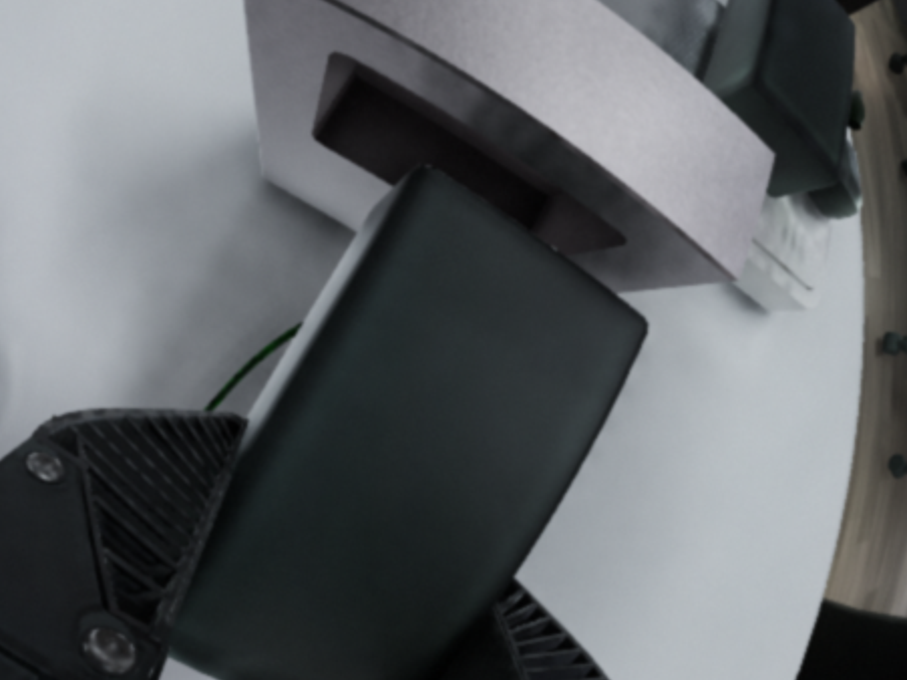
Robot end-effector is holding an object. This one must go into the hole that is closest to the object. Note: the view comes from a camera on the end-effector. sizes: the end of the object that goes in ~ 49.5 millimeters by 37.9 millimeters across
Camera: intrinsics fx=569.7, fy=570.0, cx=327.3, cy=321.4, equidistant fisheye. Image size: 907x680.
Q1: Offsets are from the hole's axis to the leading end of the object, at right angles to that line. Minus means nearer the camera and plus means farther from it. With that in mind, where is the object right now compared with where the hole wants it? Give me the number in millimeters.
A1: +5.4 mm
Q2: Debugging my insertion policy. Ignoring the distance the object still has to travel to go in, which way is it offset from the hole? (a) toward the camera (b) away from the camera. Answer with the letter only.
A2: b
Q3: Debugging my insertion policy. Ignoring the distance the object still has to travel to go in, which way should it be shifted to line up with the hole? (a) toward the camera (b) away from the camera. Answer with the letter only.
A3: a
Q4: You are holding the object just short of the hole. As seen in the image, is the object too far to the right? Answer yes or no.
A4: Yes
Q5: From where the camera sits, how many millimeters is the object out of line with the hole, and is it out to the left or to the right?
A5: 15.3 mm, to the right
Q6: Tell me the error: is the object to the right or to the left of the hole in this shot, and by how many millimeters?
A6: To the right, 15.3 millimeters
